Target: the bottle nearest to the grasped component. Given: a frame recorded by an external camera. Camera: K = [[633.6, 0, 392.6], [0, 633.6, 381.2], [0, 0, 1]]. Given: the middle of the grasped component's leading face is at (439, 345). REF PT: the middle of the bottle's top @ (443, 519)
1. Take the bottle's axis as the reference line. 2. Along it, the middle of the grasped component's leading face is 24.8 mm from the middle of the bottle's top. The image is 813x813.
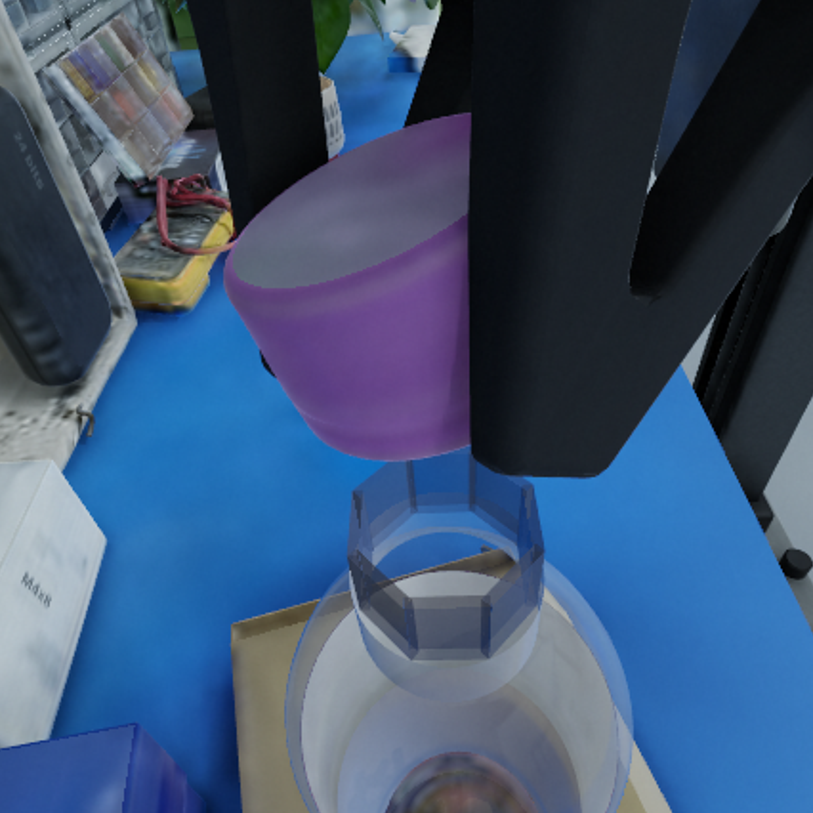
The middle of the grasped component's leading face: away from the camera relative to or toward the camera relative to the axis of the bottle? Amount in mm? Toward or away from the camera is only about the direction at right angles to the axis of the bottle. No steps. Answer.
away, 3 mm
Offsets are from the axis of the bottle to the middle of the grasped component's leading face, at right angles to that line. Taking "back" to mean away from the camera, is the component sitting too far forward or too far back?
too far back
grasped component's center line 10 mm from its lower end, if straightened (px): (435, 258)
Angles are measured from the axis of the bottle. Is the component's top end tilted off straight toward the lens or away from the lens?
Away from the lens, 3 degrees.
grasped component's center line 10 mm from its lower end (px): (401, 262)
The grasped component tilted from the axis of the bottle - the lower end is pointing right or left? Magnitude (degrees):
right, 18°
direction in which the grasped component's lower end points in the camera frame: [0.39, 0.71, 0.58]
